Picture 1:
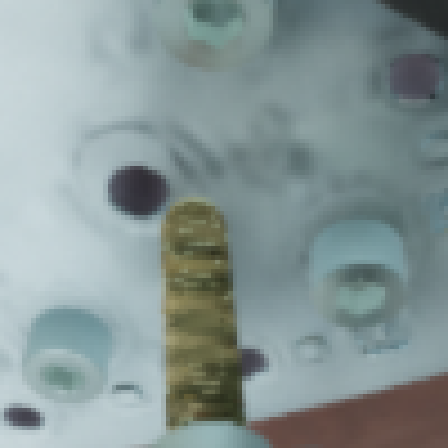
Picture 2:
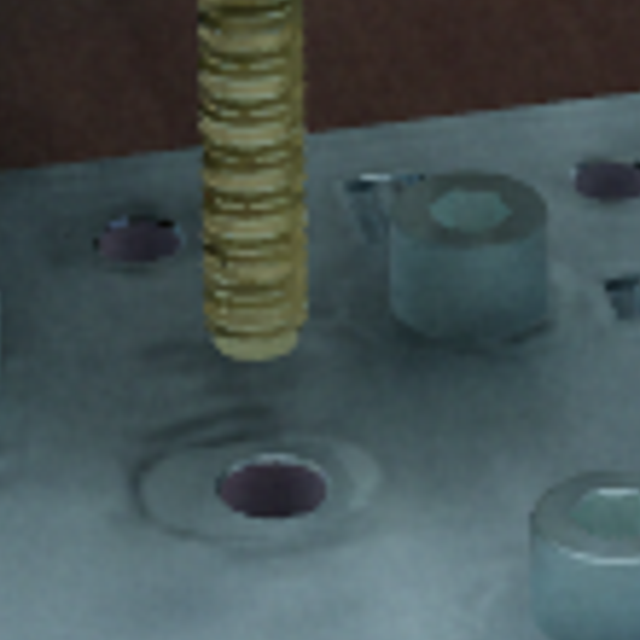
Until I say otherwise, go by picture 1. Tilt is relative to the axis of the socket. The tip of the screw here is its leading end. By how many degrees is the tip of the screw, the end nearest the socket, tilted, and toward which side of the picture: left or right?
6° to the left

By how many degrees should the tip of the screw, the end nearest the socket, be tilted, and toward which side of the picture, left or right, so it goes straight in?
6° to the right

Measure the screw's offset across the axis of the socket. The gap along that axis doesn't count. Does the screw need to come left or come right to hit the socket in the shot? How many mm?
Left, 7.3 mm

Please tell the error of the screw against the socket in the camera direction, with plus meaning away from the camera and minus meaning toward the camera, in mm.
-4.2 mm

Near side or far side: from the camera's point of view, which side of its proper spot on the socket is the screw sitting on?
Near side

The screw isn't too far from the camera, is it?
No, it isn't.

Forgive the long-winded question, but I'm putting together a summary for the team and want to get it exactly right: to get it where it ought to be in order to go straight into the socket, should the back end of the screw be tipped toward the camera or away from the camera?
Away

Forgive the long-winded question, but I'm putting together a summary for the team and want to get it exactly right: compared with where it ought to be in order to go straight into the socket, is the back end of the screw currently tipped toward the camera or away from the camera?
Toward
